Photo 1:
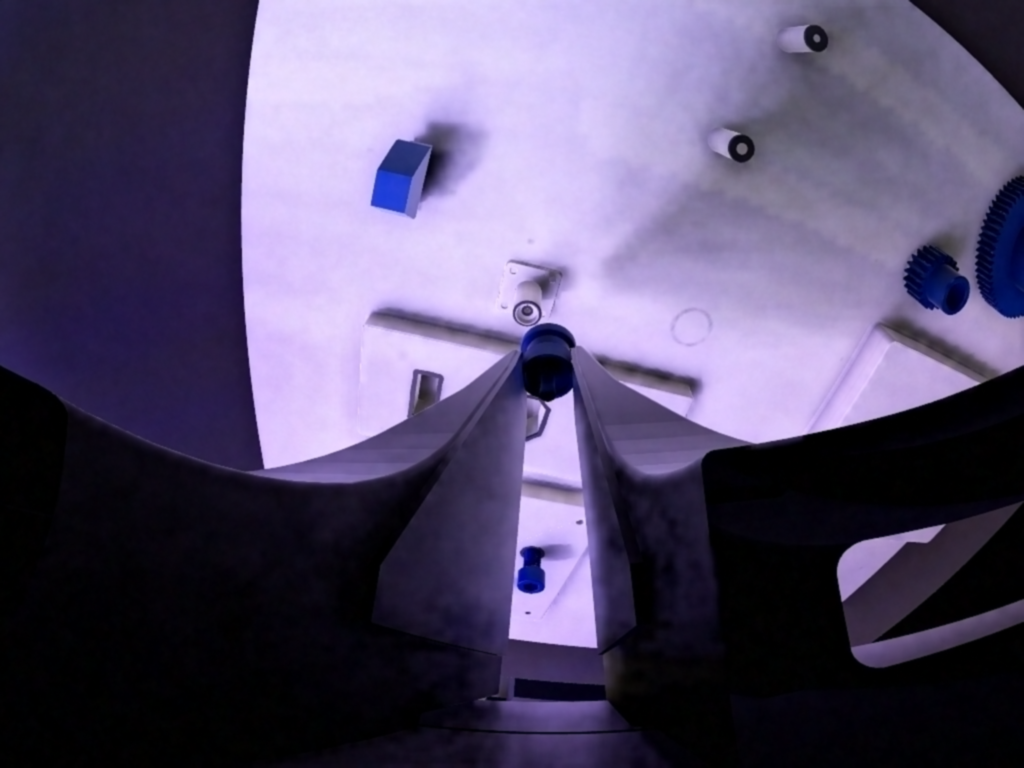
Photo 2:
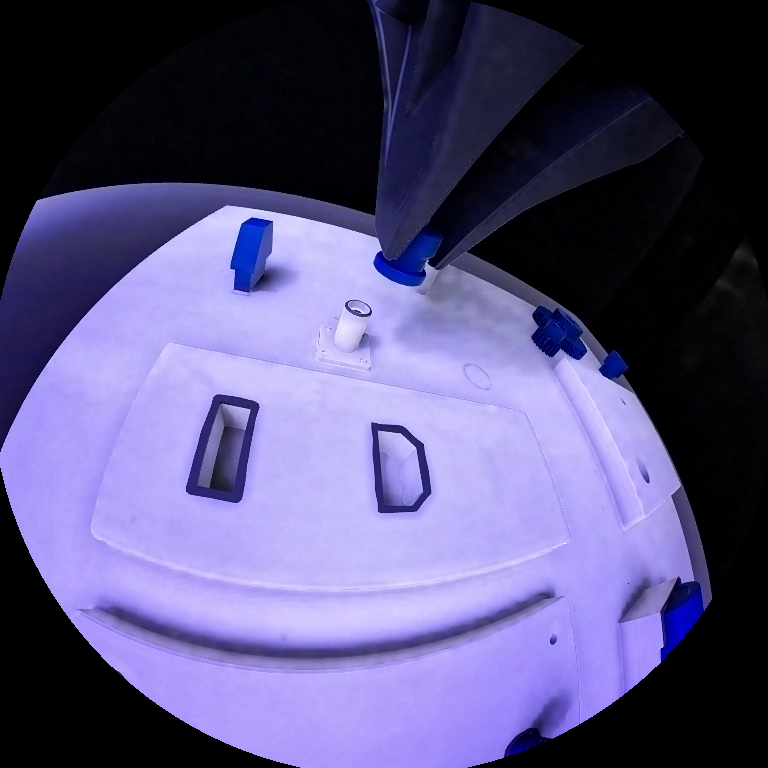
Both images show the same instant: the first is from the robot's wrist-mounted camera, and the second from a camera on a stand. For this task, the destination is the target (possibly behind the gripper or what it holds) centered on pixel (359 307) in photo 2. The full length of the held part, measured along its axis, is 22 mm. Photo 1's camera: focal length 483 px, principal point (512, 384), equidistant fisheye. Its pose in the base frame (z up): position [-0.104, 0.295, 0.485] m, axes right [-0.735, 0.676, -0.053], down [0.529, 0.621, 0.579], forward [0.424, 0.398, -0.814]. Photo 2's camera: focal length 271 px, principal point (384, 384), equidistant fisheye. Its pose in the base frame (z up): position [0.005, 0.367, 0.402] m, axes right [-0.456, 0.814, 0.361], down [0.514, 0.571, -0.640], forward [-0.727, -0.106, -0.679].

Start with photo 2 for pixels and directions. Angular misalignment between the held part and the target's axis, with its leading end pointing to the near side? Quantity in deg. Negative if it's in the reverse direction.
-1

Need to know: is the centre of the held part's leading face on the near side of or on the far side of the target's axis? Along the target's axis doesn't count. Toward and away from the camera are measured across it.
far side

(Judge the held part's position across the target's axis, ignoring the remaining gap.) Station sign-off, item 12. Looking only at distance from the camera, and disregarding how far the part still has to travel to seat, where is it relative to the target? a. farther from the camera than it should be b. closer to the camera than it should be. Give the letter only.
a

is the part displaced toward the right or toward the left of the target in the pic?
toward the right

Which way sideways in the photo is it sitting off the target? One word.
right
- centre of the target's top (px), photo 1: (527, 314)
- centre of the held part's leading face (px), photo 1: (548, 346)
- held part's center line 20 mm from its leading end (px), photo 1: (549, 392)
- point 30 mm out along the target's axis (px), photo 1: (523, 372)
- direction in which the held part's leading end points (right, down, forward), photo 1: [0.06, -0.59, 0.80]
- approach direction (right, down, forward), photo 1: [0.05, -0.58, 0.81]
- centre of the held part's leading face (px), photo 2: (397, 272)
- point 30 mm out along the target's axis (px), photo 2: (398, 212)
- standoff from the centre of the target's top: 14.3 mm
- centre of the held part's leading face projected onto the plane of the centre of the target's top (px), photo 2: (379, 313)
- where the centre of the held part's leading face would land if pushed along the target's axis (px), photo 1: (548, 320)
